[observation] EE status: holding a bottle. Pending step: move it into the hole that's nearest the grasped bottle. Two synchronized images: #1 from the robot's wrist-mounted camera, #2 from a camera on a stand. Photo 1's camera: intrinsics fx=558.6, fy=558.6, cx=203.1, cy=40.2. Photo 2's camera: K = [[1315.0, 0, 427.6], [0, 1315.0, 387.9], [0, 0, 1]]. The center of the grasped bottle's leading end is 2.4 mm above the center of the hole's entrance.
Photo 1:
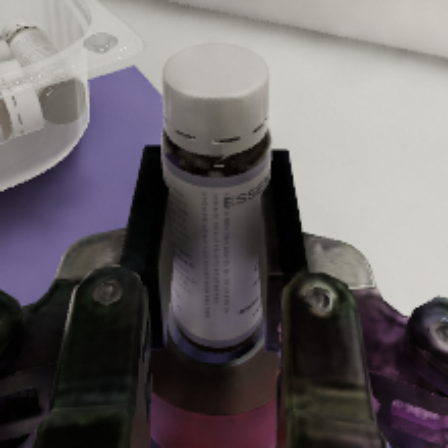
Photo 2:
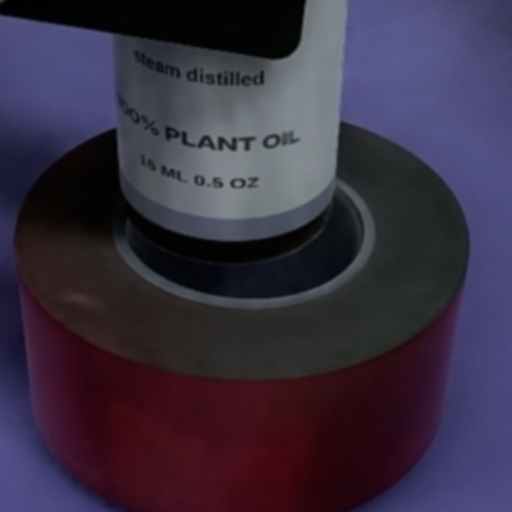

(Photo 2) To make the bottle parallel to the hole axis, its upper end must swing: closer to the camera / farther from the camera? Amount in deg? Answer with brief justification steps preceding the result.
If it were straight, the bottle would be seen about 54° from end-on
It's seen about 55° from end-on
Its upper end leans 55 - 54 = 1° farther from the camera, so its lower end points closer to the camera
=> closer, 1°

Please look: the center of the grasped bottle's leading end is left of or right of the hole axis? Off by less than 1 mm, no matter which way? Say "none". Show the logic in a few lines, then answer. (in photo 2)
Lower end at (228, 207), hole at (244, 224)
Gap along the axis ≈ 2.4 mm
Pushed straight in, it lands at (228, 224)
Its miss has a component of 15.3 px left
Scale that way ≈ 8.85 px/mm
Offset = 15.3 / 8.85 = 1.7 mm
=> left
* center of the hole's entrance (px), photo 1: (217, 313)
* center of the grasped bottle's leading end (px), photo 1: (218, 313)
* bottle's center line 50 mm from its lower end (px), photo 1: (216, 170)
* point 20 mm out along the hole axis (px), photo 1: (217, 263)
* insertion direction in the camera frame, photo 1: [0.01, 0.87, 0.49]
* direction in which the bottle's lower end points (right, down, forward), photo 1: [0.02, 0.87, 0.49]
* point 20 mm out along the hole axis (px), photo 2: (245, 69)
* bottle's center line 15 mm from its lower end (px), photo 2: (229, 90)
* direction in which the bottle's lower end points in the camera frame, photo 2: [-0.11, 0.73, 0.67]
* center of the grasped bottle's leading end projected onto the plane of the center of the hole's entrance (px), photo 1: (217, 319)

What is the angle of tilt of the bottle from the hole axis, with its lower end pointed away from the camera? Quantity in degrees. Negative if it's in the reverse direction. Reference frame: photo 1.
0
